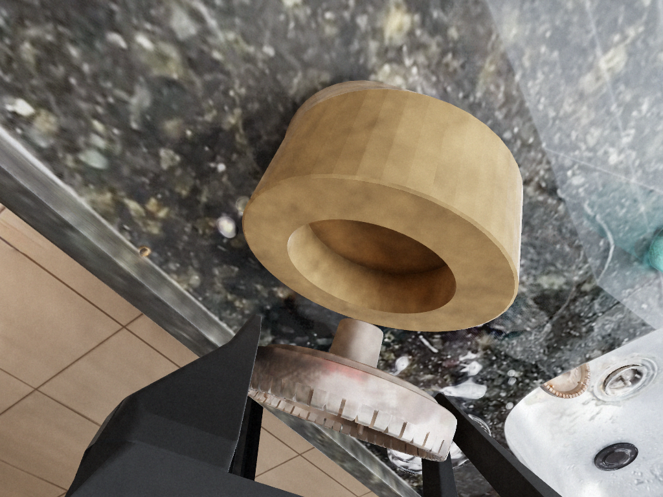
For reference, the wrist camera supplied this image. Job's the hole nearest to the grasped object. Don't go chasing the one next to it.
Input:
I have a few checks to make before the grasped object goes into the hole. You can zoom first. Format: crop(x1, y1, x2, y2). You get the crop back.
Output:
crop(240, 180, 540, 480)
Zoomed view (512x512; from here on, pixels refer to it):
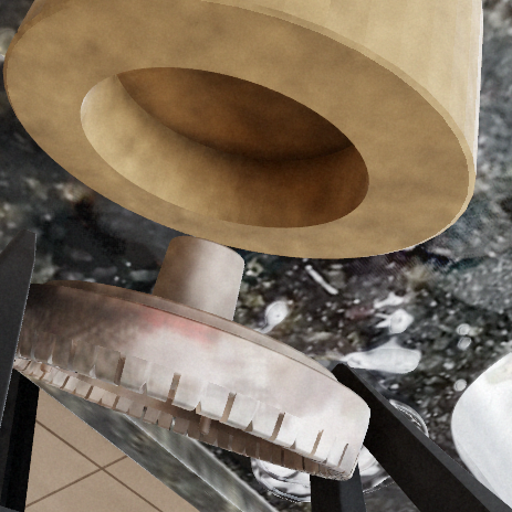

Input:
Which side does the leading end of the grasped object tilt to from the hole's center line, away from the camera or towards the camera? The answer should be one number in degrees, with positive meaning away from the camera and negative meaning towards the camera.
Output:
-1

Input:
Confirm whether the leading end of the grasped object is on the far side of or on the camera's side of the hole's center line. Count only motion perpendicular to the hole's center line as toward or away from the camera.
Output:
Far side

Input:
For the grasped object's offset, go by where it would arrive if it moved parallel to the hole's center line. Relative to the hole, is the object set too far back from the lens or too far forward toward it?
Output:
Too far back from the lens, 8.9 mm.
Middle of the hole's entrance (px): (216, 160)
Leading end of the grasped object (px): (207, 251)
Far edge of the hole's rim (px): (201, 214)
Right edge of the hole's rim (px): (360, 203)
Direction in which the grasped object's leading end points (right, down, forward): [0.30, -0.82, 0.48]
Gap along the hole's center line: 20.6 mm
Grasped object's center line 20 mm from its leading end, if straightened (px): (184, 331)
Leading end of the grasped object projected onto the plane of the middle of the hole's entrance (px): (227, 180)
